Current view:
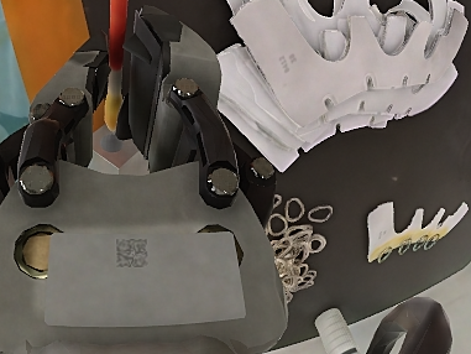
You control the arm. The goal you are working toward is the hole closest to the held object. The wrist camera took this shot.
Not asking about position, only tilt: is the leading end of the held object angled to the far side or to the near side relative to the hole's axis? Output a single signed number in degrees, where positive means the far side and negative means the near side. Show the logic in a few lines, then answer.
Leading end at (112, 131)
50 mm back along its center line: (116, 64)
If it were straight, that would be at (115, 57)
The difference has a component of 6.9 px to the near side
At about 1.29 px/mm, that's 6.9 / 1.29 = 5.3 mm
Its rear end leans asin(5.3 / 50) = 6° that way, so its leading end points to the far side
So: 6

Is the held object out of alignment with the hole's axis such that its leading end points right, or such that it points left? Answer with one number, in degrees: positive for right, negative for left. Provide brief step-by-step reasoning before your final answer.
Leading end at (112, 131)
50 mm back along its center line: (116, 64)
If it were straight, that would be at (115, 57)
The difference has a component of 1.0 px right
At about 2.21 px/mm, that's 1.0 / 2.21 = 0.5 mm
Its rear end leans asin(0.5 / 50) = 1° that way, so its leading end points left
So: -1

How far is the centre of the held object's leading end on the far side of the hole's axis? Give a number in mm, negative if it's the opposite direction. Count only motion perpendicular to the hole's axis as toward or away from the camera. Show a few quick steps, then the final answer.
Leading end at (112, 131), hole at (112, 143)
Gap along the axis ≈ 5.8 mm
Pushed straight in, it lands at (112, 138)
Its miss has a component of 4.6 px to the far side
Scale that way ≈ 1.33 px/mm
Offset = 4.6 / 1.33 = 3.5 mm
So: 3.5

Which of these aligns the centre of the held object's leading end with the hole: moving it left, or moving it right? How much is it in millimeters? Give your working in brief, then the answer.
Leading end at (112, 131), hole at (112, 143)
Gap along the axis ≈ 5.8 mm
Pushed straight in, it lands at (112, 138)
Its miss has a component of 0.2 px right
Scale that way ≈ 1.78 px/mm
Offset = 0.2 / 1.78 = 0.1 mm
So: left, 0.1 mm
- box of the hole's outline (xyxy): [100, 134, 124, 152]
